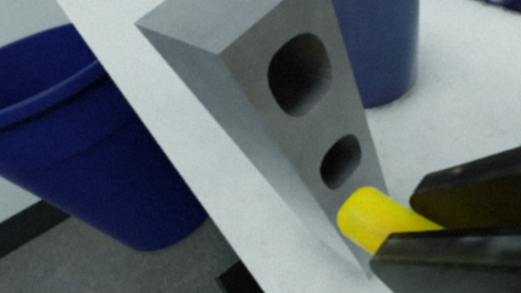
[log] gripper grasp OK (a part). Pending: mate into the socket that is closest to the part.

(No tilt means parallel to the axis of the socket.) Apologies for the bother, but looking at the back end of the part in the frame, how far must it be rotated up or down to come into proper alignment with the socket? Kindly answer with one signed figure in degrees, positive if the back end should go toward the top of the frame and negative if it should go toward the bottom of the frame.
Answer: +2°
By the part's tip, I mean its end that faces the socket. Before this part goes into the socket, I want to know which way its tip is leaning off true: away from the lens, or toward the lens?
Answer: Toward the lens
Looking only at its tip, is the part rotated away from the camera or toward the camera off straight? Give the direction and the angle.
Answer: Toward the camera, 10°
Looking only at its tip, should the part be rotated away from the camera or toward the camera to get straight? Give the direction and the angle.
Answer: Away from the camera, 10°
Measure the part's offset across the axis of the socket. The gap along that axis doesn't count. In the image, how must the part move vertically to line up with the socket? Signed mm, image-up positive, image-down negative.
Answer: +8 mm
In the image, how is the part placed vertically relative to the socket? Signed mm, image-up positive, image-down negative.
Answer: -8 mm
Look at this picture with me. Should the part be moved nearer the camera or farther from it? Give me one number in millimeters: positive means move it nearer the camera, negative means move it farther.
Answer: -5 mm
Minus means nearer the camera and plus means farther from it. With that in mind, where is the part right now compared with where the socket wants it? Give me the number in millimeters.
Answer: -5 mm
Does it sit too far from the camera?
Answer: No.
